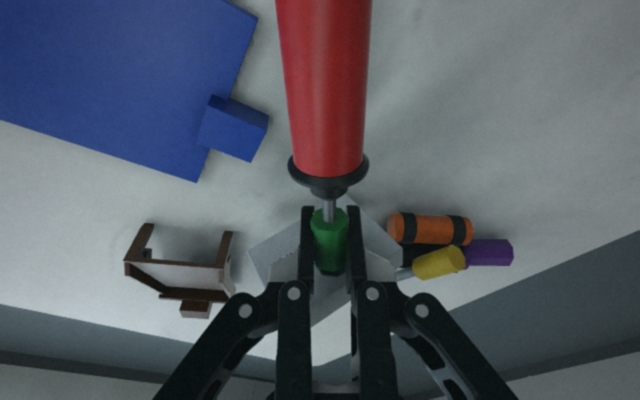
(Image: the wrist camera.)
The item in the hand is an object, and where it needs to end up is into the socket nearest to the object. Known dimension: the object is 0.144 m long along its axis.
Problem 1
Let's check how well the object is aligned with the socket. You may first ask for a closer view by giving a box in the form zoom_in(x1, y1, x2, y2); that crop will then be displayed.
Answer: zoom_in(240, 170, 450, 380)
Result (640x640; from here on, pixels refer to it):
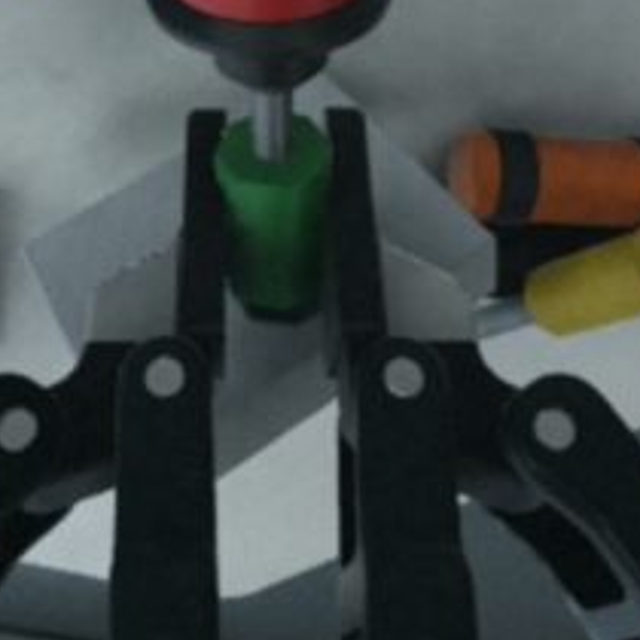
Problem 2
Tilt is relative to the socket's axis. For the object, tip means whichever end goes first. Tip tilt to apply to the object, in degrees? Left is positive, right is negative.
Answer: -10.3°
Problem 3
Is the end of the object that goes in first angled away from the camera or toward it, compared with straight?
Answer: toward
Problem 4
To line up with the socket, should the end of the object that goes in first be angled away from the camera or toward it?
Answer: away
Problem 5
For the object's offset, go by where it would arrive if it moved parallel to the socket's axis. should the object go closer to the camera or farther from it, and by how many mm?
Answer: farther from the camera, 9.8 mm
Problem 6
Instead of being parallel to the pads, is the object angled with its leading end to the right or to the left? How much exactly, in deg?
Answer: right, 3.2 degrees
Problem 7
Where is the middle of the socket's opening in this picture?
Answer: (286, 271)
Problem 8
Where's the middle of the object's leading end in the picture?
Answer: (276, 268)
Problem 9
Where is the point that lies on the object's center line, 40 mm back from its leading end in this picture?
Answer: (271, 83)
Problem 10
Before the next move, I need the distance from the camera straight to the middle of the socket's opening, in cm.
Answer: 17.1 cm
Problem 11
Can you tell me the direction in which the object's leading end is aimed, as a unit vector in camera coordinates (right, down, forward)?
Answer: [0.04, 0.76, 0.64]
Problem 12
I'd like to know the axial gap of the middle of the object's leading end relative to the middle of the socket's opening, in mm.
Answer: 16.4 mm
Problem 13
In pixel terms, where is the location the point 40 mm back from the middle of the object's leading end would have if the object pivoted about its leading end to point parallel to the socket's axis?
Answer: (224, 107)
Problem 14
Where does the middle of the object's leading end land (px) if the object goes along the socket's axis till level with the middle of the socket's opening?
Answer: (292, 318)
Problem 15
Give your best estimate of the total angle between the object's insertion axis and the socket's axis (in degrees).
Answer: 10.8 degrees
